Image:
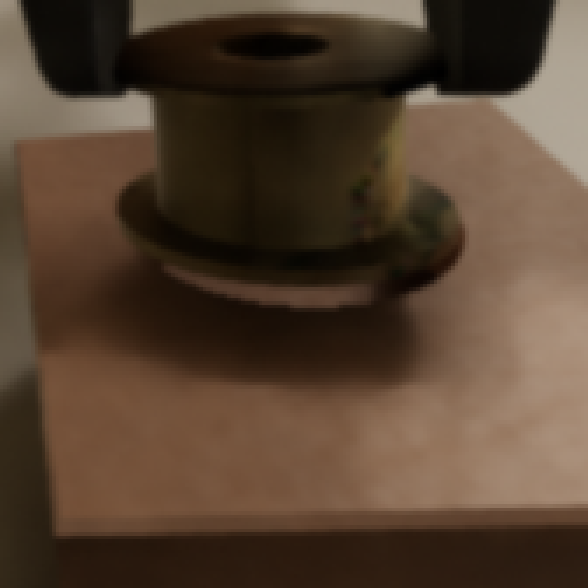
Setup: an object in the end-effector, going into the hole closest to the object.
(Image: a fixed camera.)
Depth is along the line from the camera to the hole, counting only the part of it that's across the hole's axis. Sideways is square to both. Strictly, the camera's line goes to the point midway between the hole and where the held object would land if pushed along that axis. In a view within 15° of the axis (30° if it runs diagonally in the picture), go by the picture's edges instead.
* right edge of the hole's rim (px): (464, 226)
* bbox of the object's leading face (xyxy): [118, 165, 460, 286]
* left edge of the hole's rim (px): (129, 213)
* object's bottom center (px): (278, 218)
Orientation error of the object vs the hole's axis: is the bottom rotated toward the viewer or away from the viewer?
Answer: toward
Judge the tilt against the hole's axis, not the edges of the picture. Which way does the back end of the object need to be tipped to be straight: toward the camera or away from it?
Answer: The back end needs to be tipped toward the camera.
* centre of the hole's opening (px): (287, 219)
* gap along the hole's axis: 5.3 mm
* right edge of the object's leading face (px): (458, 224)
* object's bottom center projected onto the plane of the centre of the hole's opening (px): (281, 287)
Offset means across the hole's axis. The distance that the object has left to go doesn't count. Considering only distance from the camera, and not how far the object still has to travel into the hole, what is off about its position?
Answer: It is too close to the camera
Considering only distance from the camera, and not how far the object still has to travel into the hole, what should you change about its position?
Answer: Move it farther from the camera
